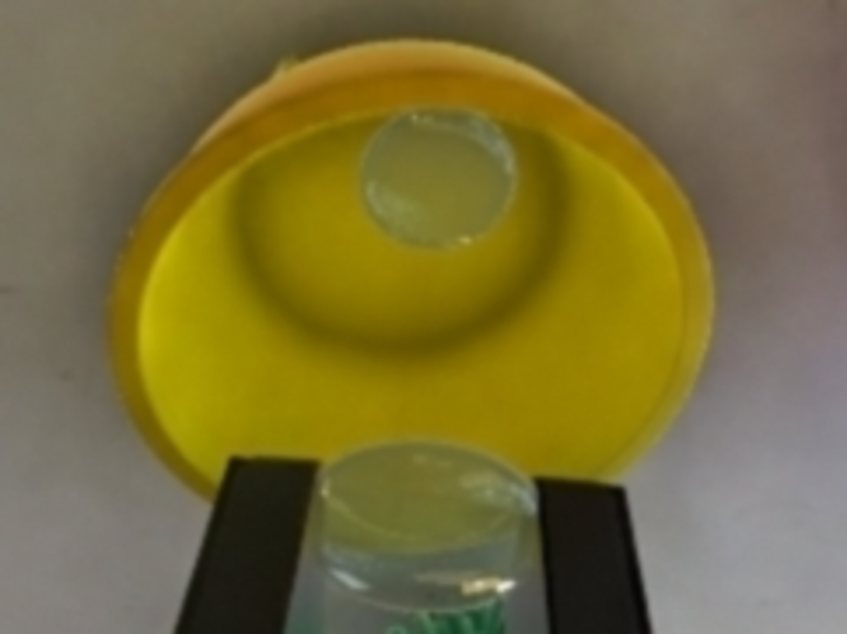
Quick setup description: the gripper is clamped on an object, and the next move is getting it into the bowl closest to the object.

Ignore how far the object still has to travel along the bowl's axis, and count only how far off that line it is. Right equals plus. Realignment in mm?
0.7 mm

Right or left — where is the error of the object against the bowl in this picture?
Left

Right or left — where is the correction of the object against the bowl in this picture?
Right

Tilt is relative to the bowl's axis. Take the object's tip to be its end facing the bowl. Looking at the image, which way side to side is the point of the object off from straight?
Right

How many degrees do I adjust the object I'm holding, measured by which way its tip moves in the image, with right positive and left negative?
-9°

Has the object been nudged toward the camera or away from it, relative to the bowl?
Away from it

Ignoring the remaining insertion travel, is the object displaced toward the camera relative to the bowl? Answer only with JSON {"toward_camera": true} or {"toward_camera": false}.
{"toward_camera": false}

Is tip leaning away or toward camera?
toward

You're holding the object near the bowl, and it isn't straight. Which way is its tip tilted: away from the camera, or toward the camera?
toward
